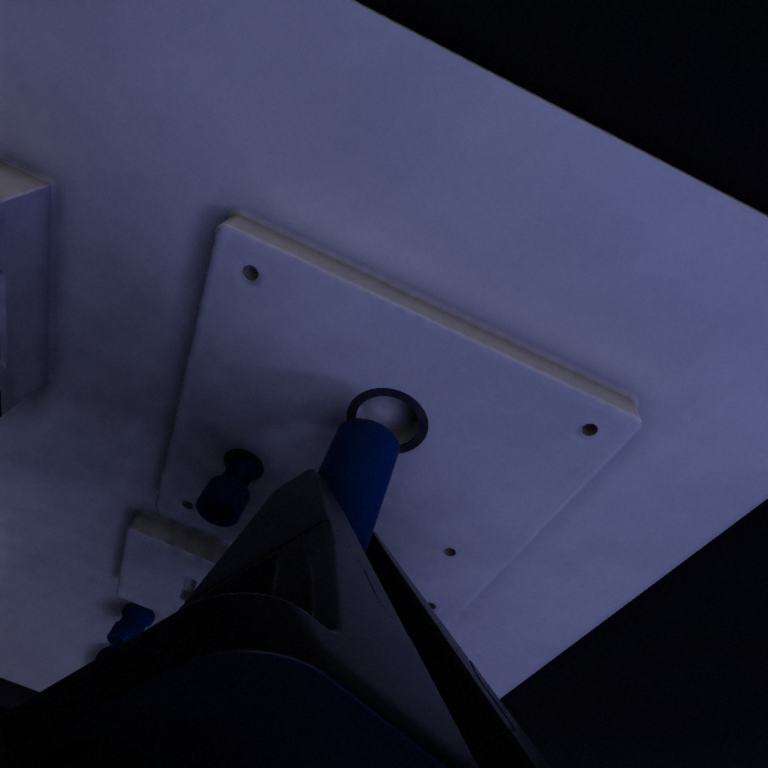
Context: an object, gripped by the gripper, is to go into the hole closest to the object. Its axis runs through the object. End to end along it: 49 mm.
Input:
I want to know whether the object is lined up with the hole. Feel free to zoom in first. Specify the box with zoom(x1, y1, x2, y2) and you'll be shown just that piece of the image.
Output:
zoom(260, 320, 470, 530)
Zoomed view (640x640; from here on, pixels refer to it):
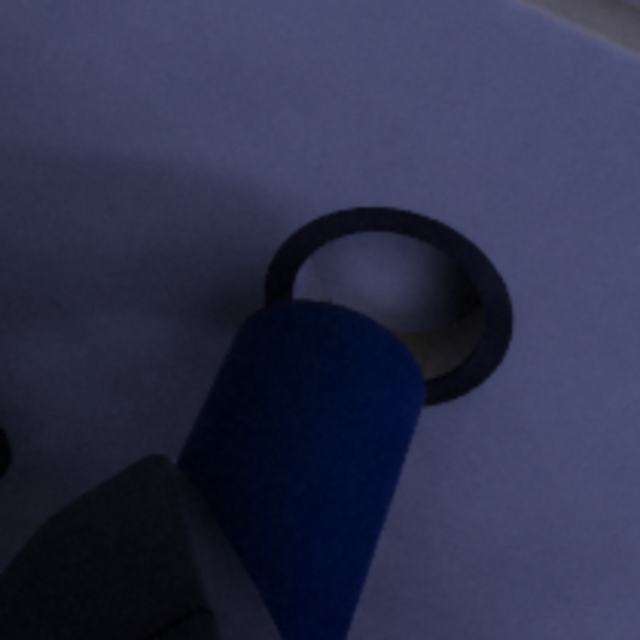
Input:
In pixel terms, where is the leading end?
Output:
(330, 368)
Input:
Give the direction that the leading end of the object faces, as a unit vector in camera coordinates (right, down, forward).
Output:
[0.26, -0.64, 0.72]
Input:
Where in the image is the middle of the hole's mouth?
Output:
(387, 312)
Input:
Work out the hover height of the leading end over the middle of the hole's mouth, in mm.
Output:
11.8
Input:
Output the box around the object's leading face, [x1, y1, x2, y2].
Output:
[236, 295, 427, 436]
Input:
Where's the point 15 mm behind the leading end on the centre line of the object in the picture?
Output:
(272, 514)
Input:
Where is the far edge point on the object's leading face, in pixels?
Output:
(314, 428)
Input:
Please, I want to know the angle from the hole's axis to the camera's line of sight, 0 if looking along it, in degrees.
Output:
39
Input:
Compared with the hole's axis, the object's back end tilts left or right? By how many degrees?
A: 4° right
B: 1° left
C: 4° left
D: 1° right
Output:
C
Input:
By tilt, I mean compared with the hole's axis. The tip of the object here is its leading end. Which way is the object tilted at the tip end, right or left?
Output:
Right
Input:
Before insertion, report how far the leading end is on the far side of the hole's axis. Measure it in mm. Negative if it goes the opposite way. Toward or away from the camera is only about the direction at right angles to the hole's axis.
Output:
-2.4
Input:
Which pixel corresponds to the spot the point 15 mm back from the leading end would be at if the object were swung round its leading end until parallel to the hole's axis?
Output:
(289, 499)
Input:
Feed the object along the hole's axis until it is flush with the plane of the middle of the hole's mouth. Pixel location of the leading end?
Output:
(357, 281)
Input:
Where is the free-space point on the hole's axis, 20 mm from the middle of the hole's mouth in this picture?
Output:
(343, 469)
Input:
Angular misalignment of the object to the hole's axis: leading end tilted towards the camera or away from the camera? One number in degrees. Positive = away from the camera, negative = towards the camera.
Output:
-8
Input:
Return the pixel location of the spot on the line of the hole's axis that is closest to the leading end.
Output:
(362, 400)
